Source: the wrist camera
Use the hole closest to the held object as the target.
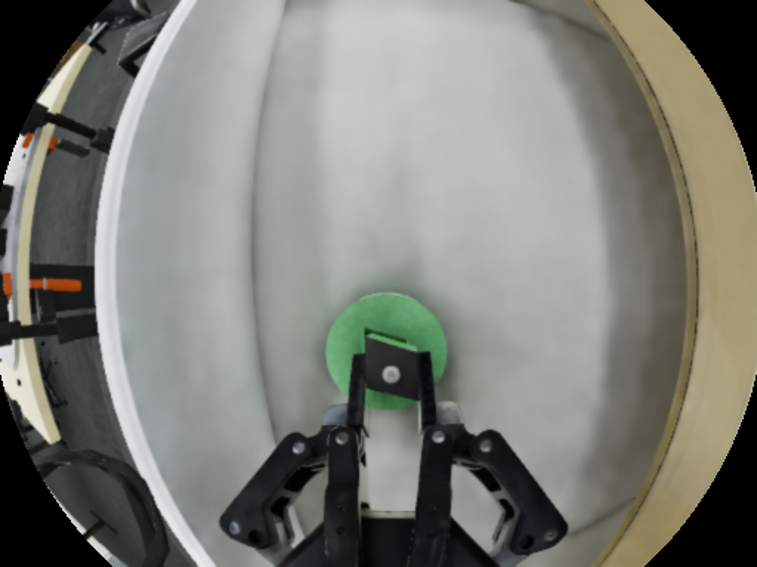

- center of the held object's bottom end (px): (394, 361)
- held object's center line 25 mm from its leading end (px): (392, 370)
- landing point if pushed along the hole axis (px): (394, 356)
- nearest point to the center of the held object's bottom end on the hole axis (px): (386, 360)
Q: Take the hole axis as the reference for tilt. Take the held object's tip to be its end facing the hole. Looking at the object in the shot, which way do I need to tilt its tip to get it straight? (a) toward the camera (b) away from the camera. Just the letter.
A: a
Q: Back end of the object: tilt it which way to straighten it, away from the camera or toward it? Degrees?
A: Away from the camera, 8°
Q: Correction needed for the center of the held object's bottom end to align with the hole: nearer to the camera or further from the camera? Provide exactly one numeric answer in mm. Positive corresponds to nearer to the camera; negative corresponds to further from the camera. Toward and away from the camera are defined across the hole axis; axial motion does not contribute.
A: +0.6
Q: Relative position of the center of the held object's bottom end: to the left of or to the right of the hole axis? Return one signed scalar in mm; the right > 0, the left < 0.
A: +4.4
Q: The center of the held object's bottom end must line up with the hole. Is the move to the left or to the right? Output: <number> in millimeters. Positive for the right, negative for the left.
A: -4.4
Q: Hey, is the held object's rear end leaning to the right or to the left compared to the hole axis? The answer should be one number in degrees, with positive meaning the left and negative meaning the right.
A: +4
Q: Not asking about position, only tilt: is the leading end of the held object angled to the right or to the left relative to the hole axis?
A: right
